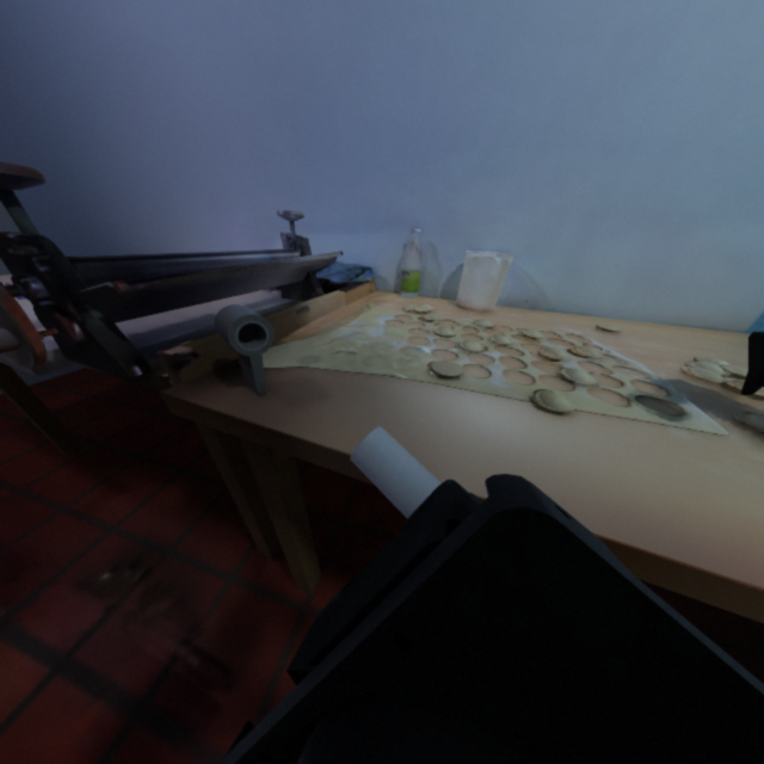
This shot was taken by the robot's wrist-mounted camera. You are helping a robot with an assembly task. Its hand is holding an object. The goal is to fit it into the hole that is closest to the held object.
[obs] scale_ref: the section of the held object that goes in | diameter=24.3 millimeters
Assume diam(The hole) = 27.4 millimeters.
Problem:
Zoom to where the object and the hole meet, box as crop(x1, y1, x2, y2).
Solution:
crop(140, 250, 440, 550)
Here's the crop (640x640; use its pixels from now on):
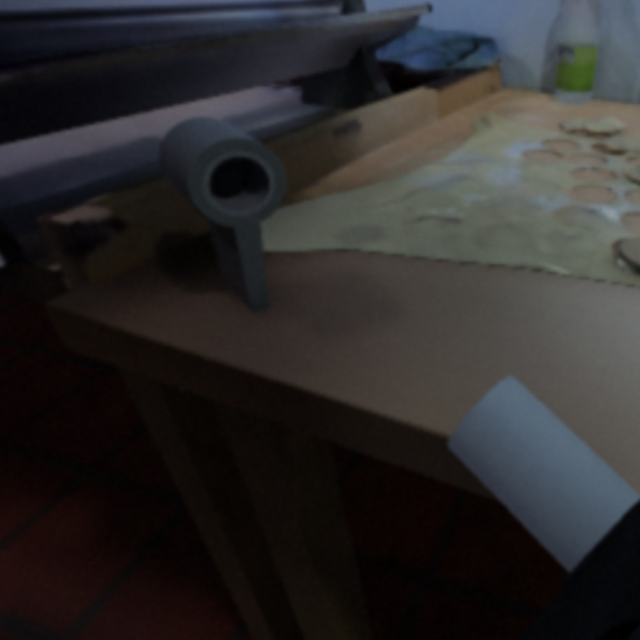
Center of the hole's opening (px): [240, 184]
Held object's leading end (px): [480, 410]
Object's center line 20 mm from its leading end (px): [537, 465]
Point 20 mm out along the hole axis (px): [256, 196]
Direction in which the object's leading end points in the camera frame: [-0.73, -0.63, 0.27]
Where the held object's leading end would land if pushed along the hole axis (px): [222, 194]
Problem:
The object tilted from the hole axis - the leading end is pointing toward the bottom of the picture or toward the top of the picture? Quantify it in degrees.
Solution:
21 deg up
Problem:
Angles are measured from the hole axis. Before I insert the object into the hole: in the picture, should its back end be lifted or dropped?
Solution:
Lifted
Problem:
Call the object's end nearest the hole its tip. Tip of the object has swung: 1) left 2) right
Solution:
1
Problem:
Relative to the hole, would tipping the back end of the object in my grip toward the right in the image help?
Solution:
No
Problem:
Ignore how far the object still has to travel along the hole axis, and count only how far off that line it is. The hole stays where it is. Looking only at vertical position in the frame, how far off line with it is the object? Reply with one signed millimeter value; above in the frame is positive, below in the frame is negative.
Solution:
-2 mm
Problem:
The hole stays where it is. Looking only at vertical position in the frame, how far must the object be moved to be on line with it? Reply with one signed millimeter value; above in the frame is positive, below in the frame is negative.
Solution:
+2 mm
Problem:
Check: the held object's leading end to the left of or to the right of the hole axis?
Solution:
Left
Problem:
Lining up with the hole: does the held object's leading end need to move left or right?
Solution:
Right
